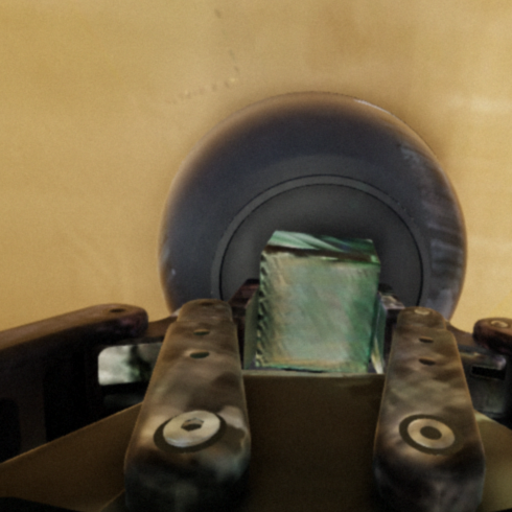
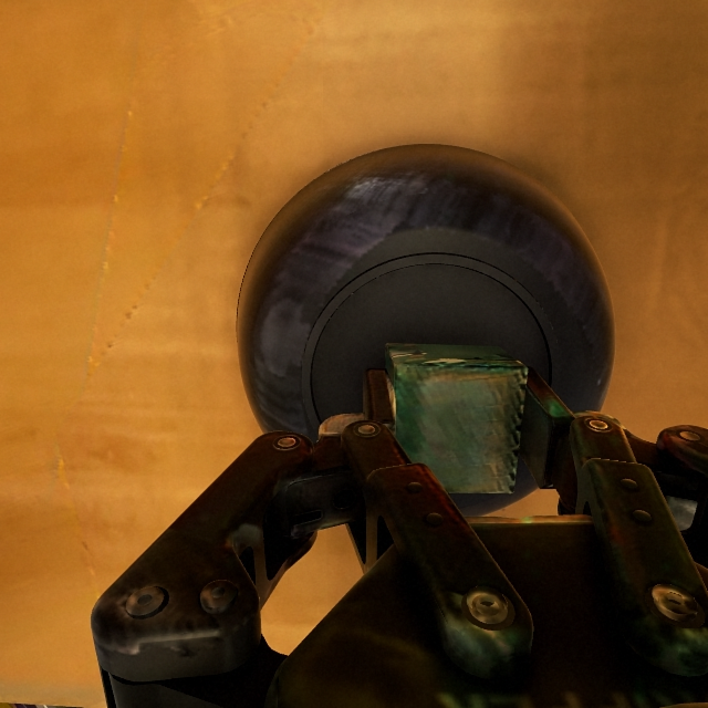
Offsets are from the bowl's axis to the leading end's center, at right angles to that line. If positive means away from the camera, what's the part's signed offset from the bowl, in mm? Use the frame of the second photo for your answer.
+3.7 mm
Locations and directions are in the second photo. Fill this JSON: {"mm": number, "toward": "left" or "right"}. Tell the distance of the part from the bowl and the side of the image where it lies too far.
{"mm": 3.0, "toward": "right"}
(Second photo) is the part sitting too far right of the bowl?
yes
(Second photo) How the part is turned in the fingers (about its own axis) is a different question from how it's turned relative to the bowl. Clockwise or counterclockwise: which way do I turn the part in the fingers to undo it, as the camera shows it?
counterclockwise
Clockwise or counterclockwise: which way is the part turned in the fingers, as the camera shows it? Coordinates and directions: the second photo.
clockwise
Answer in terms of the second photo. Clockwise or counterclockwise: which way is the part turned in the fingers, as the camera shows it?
clockwise
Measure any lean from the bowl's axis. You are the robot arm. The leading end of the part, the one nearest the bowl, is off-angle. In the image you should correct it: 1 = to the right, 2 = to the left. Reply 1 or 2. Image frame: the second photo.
1
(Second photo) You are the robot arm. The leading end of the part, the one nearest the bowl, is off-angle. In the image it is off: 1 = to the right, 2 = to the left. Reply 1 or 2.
2
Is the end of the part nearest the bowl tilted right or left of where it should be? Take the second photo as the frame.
left
